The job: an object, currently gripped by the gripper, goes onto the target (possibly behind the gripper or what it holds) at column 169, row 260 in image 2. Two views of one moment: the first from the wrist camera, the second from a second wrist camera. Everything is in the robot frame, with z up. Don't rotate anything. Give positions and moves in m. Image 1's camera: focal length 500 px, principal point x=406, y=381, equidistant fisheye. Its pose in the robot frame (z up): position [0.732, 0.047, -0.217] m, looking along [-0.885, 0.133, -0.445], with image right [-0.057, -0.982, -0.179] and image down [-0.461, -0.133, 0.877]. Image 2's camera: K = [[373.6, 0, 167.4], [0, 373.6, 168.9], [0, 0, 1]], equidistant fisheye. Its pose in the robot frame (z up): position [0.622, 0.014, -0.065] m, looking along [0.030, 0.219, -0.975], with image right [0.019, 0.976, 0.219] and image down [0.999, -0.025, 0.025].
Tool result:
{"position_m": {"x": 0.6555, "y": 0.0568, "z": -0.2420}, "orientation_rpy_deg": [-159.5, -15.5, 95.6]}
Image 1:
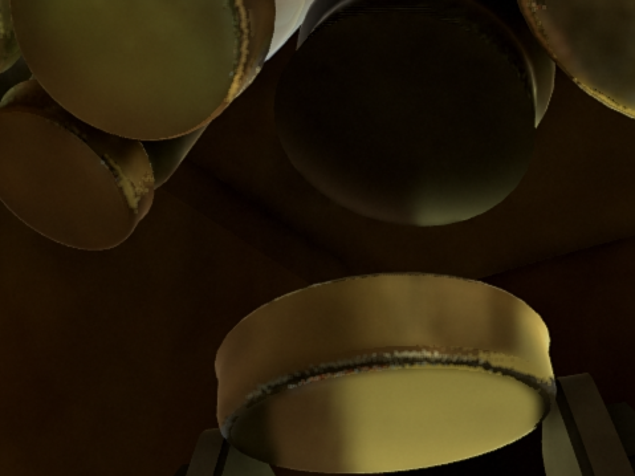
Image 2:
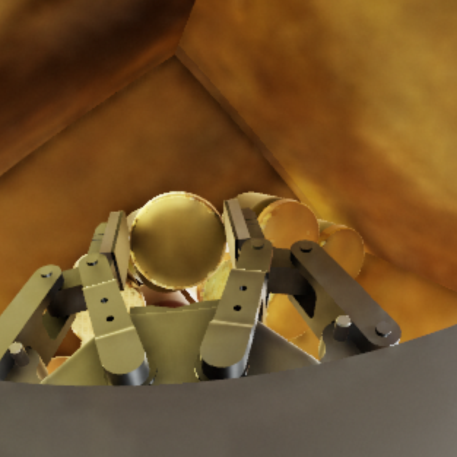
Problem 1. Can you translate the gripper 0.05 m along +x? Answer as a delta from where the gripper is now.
{"x": 0.0500, "y": 0.0000, "z": 0.0000}
